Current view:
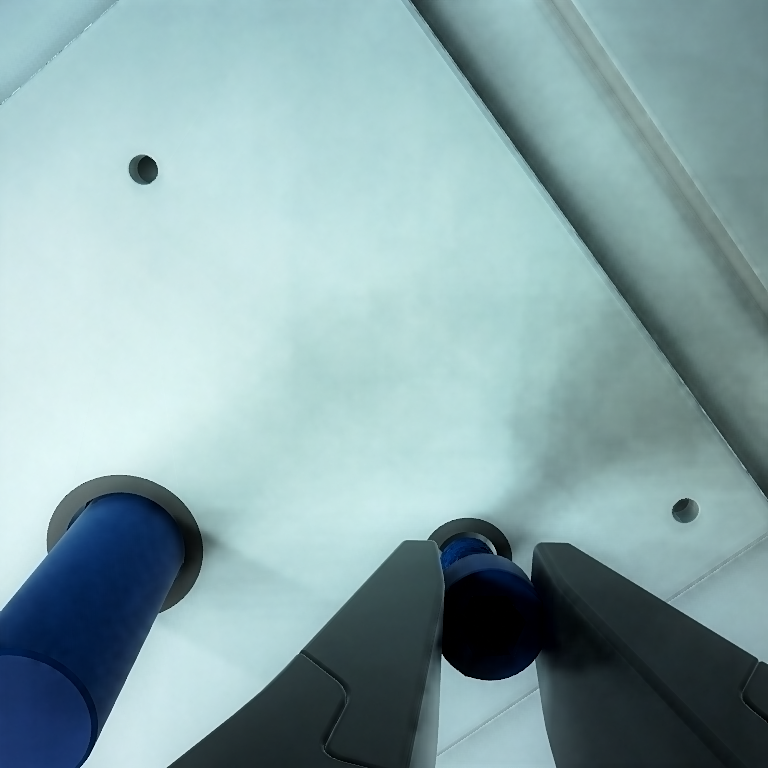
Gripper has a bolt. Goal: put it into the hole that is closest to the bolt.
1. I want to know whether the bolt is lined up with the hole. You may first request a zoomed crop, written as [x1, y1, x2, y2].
[300, 508, 560, 768]
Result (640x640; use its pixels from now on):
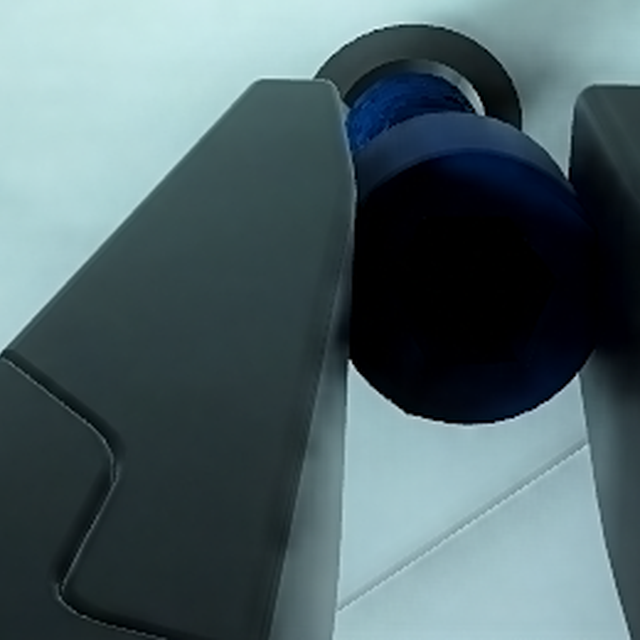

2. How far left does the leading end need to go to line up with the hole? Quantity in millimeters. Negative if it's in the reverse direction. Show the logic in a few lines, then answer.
Leading end at (411, 139), hole at (410, 128)
Gap along the axis ≈ 1.7 mm
Pushed straight in, it lands at (408, 125)
Its miss has a component of 1.5 px left
Scale that way ≈ 17.1 px/mm
Offset = 1.5 / 17.1 = 0.1 mm
=> -0.1

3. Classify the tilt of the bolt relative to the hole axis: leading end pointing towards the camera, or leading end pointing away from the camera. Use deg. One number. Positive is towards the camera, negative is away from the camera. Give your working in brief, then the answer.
If it were straight, the bolt would be seen about 26° from end-on
It's seen about 14° from end-on
Its tail end leans 26 - 14 = 12° towards the camera, so its leading end points away from the camera
=> -12

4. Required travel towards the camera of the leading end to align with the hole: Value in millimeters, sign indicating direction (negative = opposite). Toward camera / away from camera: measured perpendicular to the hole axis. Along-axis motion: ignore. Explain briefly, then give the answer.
Leading end at (411, 139), hole at (410, 128)
Gap along the axis ≈ 1.7 mm
Pushed straight in, it lands at (408, 125)
Its miss has a component of 3.1 px towards the camera
Scale that way ≈ 15.67 px/mm
Offset = 3.1 / 15.67 = 0.2 mm
=> -0.2

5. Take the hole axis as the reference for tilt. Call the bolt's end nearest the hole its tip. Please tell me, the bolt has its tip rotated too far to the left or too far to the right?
Too far to the left.

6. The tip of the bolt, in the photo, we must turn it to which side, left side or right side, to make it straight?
right
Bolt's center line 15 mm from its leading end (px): (438, 209)
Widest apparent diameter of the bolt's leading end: 141 px
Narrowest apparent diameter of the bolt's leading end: 138 px
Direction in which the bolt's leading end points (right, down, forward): [0.00, -0.04, 1.00]
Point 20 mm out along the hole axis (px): (448, 306)
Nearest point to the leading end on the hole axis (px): (413, 141)
